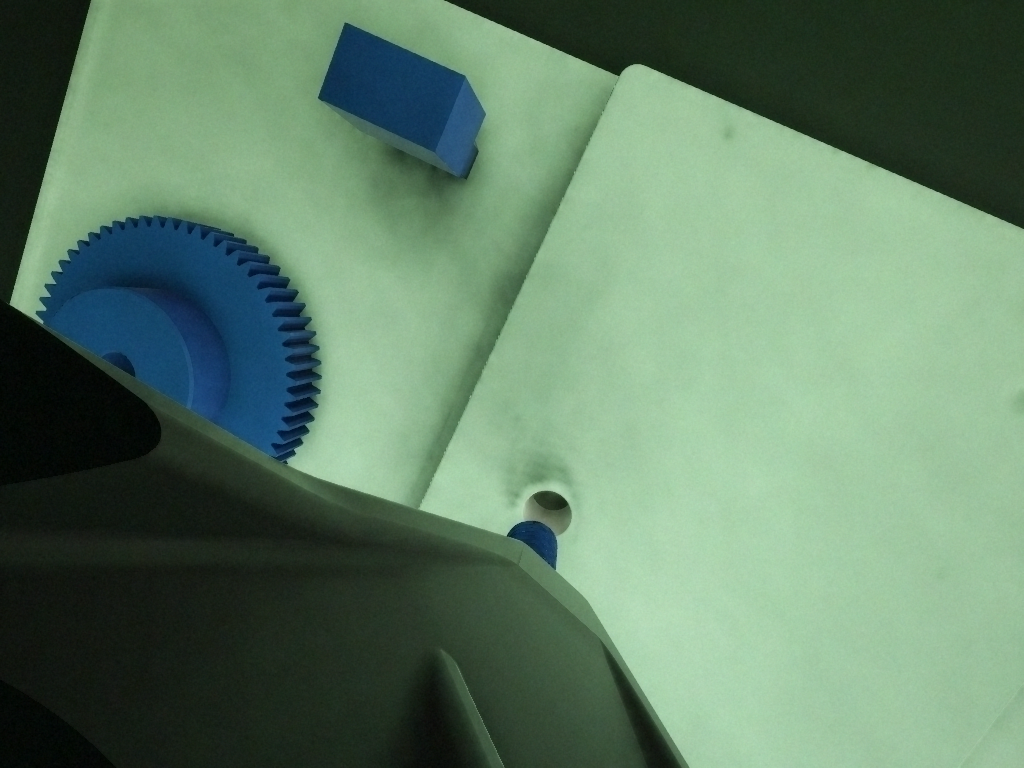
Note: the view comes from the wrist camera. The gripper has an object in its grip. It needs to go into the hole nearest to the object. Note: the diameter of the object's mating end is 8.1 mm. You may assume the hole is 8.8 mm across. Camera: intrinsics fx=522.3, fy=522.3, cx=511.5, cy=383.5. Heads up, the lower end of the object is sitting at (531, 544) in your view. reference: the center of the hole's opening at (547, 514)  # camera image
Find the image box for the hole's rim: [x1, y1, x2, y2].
[523, 491, 571, 537]
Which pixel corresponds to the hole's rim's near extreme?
(552, 492)
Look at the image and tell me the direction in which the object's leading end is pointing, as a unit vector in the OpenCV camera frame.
[0.12, -0.14, 0.98]
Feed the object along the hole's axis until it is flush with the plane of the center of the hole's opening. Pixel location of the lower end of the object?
(541, 507)
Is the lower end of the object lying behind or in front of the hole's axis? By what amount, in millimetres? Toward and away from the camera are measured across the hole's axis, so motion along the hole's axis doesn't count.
In front, 1.0 mm
